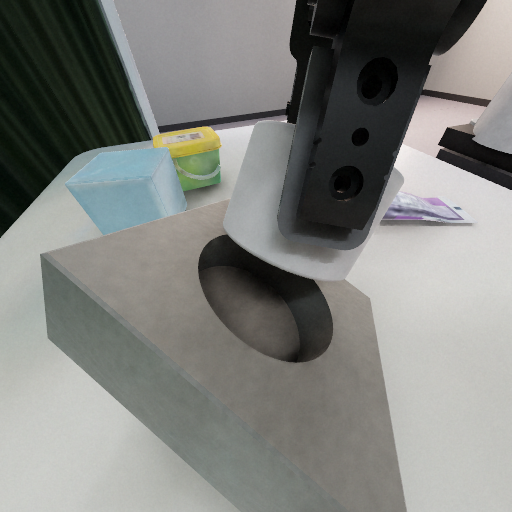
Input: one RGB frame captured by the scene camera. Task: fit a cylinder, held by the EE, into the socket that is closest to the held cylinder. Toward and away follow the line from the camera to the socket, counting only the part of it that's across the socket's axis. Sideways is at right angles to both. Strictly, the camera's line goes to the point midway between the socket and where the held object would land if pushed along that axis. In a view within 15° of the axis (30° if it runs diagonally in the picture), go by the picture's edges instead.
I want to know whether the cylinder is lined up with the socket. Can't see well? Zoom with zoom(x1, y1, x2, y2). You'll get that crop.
zoom(140, 130, 440, 430)
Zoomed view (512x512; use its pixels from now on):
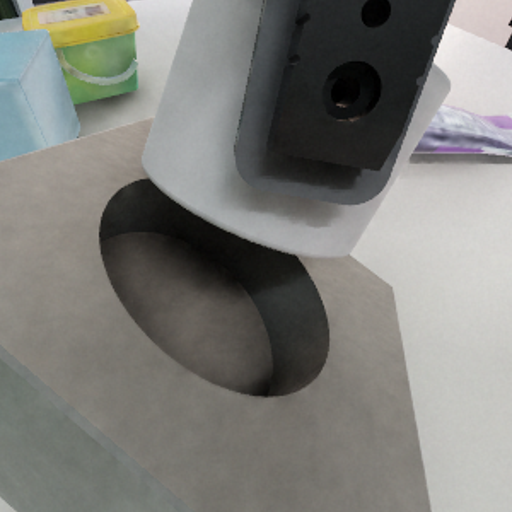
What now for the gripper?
Tilt the cylinder's back end 13 degrees to the right and 9 degrees toward the viewer, pivoting on its leading end. Move the cylinder 5.9 mm to the right and 12.9 mm toward the viewer. Then guide it straight in.
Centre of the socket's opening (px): [224, 263]
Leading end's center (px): [245, 198]
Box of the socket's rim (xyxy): [99, 177, 328, 396]
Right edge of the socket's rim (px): [329, 348]
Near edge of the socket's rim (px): [161, 349]
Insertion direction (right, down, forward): [-0.49, 0.69, 0.53]
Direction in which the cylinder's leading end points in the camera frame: [-0.36, 0.87, 0.35]
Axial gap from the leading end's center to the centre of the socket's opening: 9.9 mm
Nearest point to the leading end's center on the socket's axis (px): [249, 234]
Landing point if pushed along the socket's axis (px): [224, 225]
